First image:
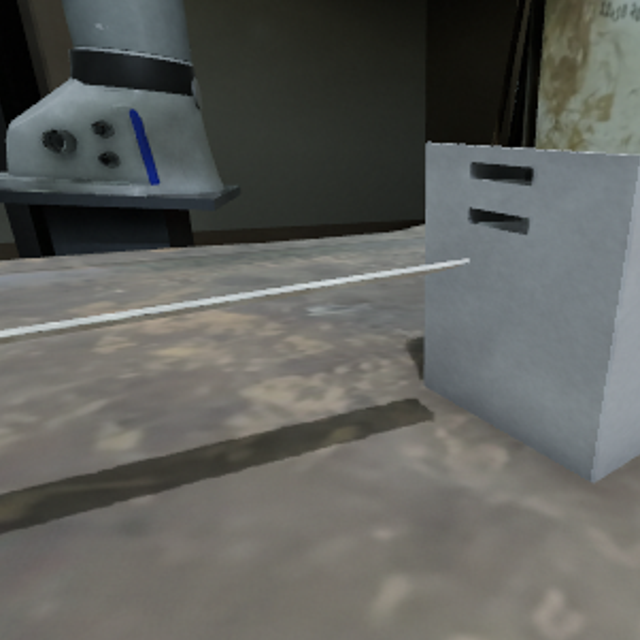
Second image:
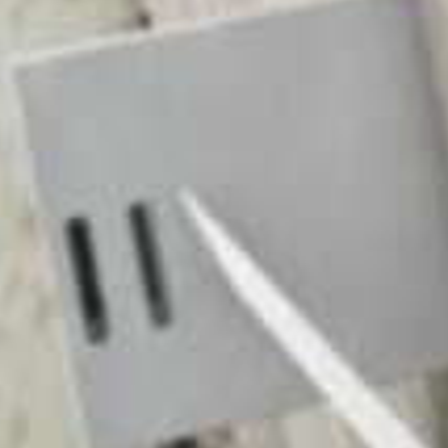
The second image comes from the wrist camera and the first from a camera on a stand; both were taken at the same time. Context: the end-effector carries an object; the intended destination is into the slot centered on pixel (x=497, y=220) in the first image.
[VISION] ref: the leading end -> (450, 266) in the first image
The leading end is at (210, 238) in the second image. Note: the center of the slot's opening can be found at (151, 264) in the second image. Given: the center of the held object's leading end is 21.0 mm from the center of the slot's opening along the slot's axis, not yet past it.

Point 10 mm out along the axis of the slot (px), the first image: (469, 221)
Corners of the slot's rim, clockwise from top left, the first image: (468, 207), (529, 218), (527, 235), (468, 222)
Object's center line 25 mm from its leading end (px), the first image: (352, 282)
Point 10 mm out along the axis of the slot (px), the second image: (157, 273)
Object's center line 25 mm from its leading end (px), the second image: (251, 284)
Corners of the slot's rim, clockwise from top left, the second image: (127, 205), (150, 200), (174, 324), (152, 329)
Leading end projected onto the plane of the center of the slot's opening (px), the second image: (194, 222)
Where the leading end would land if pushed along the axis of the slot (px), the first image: (509, 259)
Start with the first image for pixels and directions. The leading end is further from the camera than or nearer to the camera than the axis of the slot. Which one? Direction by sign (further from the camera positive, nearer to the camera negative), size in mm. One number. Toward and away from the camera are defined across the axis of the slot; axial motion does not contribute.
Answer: -3.9
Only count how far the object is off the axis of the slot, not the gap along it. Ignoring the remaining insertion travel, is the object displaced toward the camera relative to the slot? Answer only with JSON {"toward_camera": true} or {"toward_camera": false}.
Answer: {"toward_camera": true}
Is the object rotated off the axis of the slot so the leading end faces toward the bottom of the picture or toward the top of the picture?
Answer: Up
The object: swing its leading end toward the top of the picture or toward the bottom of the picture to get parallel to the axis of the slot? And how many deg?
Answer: 3° down
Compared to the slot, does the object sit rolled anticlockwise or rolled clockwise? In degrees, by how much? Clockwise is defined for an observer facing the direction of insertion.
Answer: 19° anticlockwise
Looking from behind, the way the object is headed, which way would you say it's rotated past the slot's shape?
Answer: Counterclockwise.
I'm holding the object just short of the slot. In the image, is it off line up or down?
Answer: down
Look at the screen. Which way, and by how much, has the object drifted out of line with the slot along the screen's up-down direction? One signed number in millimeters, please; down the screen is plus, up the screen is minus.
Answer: +10.8 mm
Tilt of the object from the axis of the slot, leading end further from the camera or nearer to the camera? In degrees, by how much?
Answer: 11° nearer
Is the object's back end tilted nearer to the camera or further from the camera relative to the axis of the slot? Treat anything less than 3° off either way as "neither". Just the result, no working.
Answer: Further
